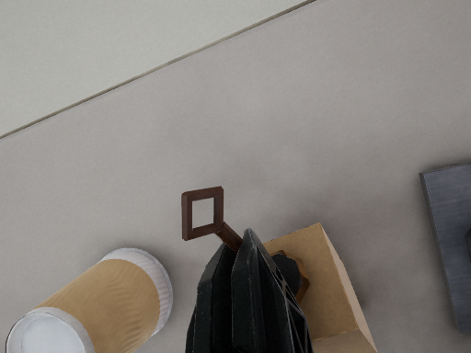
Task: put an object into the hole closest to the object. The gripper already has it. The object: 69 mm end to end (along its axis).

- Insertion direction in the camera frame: [0.45, 0.57, 0.69]
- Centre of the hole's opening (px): (276, 281)
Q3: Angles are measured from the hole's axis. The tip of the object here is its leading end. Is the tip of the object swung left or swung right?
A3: It's swung right.
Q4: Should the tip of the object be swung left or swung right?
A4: It should be swung left.
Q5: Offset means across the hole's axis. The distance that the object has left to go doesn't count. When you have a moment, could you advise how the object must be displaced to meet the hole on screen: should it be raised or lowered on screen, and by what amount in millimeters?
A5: Raised, 1.7 mm
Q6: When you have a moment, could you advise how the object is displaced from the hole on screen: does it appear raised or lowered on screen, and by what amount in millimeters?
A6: Lowered, 1.7 mm
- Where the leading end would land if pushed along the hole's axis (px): (279, 284)
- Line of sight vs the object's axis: 35°
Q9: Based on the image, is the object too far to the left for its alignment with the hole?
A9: No
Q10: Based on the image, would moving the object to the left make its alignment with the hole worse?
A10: No
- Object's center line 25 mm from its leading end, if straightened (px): (254, 260)
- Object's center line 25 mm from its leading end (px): (249, 256)
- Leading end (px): (276, 281)
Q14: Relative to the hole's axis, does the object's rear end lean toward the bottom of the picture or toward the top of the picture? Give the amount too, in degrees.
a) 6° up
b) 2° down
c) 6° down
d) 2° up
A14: a
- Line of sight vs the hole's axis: 28°
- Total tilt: 8°
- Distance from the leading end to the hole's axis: 2.2 mm
